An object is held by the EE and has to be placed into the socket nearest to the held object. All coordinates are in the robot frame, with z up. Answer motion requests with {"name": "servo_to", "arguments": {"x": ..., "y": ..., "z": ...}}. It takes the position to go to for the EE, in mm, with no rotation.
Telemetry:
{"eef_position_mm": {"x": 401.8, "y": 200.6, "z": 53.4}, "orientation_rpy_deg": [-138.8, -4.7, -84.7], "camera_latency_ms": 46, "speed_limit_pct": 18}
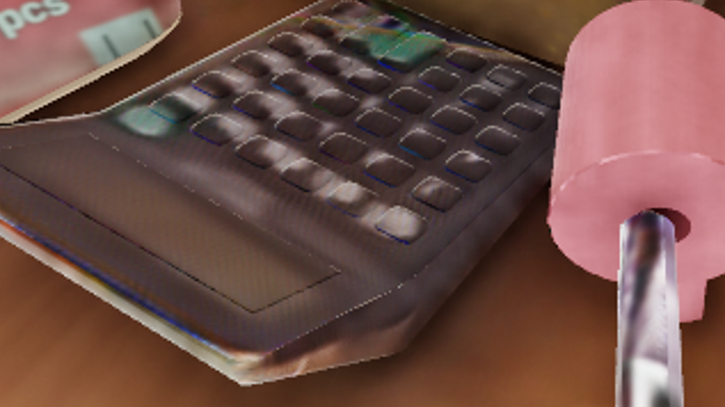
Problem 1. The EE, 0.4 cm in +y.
{"name": "servo_to", "arguments": {"x": 401.8, "y": 204.6, "z": 53.4}}
